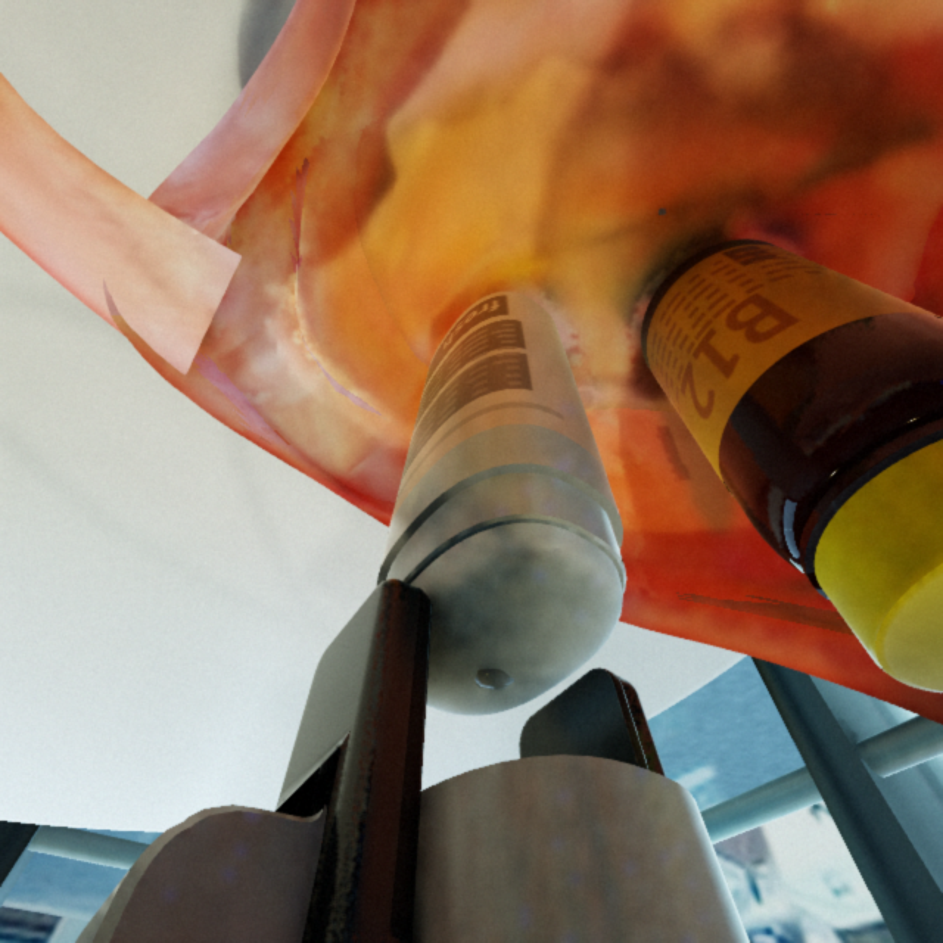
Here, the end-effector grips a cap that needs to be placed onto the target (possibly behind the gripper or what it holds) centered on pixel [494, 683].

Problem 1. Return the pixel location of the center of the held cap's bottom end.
(498, 859)
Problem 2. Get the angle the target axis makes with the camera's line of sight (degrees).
59
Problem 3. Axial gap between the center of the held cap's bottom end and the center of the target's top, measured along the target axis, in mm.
16.7 mm
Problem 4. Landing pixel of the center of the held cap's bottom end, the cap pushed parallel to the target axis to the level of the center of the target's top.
(495, 705)
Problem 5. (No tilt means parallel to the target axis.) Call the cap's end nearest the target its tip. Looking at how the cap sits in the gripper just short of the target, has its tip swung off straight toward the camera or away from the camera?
Its tip has swung 2° away from the camera.
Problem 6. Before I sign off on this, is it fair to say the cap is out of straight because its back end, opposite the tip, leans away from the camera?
No
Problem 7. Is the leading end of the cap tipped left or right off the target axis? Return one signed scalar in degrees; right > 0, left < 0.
-4
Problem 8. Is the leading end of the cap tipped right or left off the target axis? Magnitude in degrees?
4 deg left
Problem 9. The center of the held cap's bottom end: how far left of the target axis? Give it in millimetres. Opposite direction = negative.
0.0
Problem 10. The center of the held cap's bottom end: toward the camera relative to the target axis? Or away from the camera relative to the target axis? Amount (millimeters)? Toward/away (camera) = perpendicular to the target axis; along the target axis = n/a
5.3 mm away
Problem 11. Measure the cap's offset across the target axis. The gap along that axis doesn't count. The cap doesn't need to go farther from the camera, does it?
No, it doesn't.
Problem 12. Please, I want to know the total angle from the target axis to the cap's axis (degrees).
4
